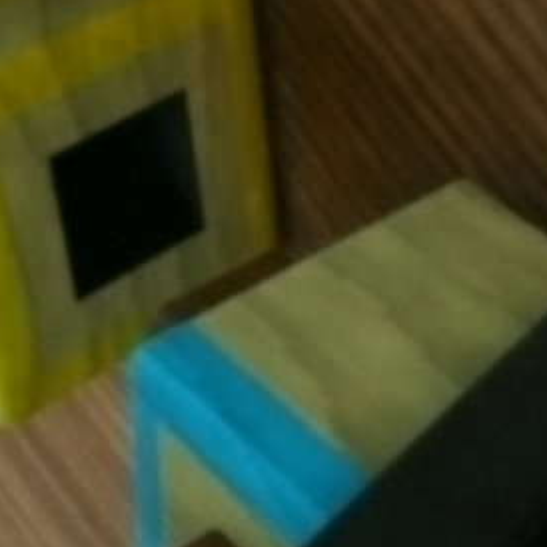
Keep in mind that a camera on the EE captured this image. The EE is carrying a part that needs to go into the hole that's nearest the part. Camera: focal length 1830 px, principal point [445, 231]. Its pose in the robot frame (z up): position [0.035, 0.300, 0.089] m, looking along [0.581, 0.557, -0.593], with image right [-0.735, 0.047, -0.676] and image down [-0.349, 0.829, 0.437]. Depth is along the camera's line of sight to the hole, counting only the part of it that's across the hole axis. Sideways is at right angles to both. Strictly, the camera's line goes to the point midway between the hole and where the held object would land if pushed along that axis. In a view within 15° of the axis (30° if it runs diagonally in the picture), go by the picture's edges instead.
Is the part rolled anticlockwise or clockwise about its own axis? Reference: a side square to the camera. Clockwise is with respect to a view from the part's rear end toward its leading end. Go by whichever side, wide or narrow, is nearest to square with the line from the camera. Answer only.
Clockwise

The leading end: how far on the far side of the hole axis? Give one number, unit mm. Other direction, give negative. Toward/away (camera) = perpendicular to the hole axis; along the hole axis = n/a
4.7

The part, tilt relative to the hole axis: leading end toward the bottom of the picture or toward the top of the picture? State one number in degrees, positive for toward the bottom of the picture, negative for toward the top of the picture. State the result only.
-8.9

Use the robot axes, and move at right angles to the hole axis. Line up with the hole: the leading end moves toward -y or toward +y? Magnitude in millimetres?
-y, 7.8 mm

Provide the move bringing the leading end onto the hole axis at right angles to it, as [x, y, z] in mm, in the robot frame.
[0.0, -7.8, -1.9]

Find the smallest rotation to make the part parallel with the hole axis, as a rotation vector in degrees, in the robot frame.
[0, -4, 9]

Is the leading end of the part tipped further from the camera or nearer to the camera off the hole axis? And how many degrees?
Nearer, 3.8 degrees

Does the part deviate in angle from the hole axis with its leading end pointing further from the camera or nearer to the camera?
Nearer

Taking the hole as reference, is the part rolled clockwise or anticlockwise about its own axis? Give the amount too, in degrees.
Clockwise, 0.7 degrees

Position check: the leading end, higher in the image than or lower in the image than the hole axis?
Lower

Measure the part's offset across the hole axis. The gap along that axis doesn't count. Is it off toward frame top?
No

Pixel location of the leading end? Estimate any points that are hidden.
[208, 329]

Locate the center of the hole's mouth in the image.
[131, 195]

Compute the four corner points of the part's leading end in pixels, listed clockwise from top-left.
[136, 302], [275, 231], [273, 354], [142, 427]

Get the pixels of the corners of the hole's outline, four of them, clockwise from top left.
[47, 156], [186, 85], [207, 229], [76, 305]

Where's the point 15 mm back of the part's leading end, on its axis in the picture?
[330, 434]

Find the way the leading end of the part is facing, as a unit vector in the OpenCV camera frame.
[-0.68, -0.50, 0.53]

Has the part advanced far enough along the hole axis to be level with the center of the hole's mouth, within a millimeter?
No

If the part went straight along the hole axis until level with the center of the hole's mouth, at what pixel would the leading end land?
[127, 282]

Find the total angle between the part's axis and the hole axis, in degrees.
9.7 degrees
